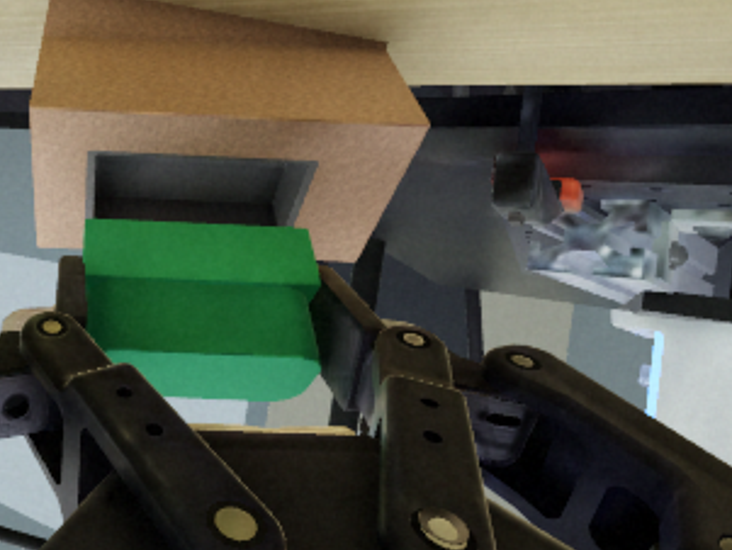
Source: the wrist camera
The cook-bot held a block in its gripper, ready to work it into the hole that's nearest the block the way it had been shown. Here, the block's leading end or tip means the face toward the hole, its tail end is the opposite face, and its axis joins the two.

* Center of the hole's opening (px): (193, 198)
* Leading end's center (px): (187, 255)
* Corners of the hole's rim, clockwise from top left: (95, 154), (309, 164), (280, 238), (92, 229)
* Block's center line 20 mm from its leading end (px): (193, 314)
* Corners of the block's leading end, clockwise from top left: (84, 218), (309, 228), (277, 287), (81, 279)
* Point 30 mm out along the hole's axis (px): (202, 270)
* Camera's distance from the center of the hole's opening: 19.4 cm
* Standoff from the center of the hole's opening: 22.9 mm
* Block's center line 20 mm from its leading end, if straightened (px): (193, 309)

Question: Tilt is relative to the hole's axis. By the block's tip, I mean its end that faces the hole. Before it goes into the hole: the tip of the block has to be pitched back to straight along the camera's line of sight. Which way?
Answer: Away from the lens

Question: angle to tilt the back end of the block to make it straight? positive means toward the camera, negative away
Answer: +6°

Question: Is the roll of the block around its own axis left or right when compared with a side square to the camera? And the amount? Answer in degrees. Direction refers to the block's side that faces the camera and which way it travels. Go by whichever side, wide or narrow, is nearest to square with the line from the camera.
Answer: 12 degrees right
